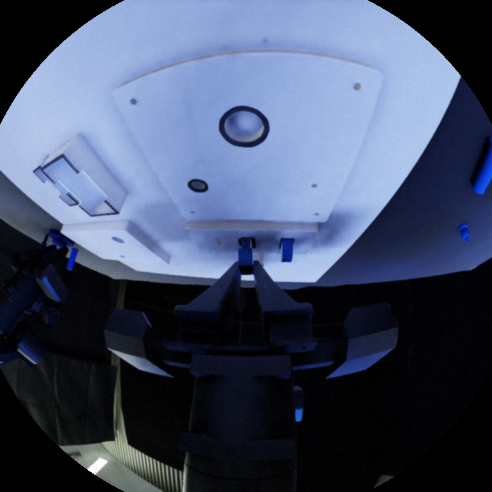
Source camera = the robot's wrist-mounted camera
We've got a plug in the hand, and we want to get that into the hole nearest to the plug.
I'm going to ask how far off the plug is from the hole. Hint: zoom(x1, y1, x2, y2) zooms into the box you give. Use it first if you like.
zoom(210, 200, 310, 300)
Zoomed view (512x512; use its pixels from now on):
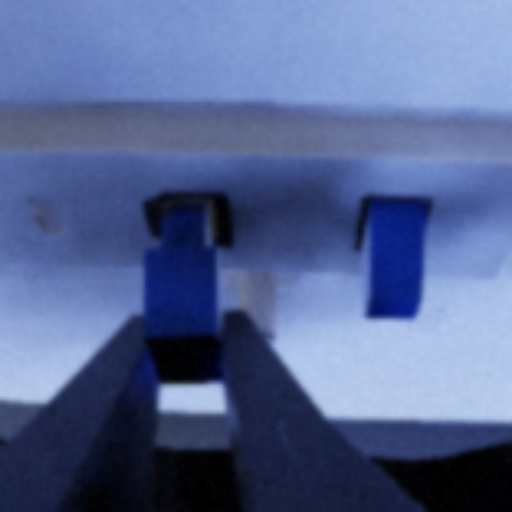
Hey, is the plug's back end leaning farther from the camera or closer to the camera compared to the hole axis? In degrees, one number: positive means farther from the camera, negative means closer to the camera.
-6.6
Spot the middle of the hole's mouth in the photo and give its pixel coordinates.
(190, 220)
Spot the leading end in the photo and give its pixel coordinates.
(187, 226)
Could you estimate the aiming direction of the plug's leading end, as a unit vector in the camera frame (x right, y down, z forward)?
[0.00, -0.86, 0.51]
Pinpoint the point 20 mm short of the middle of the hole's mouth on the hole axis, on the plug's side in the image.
(182, 323)
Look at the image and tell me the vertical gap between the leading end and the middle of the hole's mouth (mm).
2.0 mm
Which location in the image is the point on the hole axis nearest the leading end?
(189, 230)
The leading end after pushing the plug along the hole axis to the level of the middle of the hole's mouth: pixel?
(188, 216)
